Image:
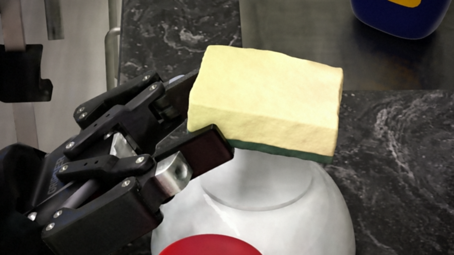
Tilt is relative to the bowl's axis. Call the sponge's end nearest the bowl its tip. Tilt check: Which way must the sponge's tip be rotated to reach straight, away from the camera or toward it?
The tip must be rotated 4° away from the camera.

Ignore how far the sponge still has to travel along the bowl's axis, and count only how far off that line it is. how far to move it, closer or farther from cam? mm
farther, 2.6 mm

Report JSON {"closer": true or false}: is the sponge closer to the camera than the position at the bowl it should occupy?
{"closer": true}

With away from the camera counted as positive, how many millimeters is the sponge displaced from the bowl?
-2.6 mm

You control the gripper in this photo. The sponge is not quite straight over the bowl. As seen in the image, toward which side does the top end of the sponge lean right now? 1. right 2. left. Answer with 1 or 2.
1

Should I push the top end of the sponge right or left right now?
Left

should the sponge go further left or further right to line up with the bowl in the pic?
further left
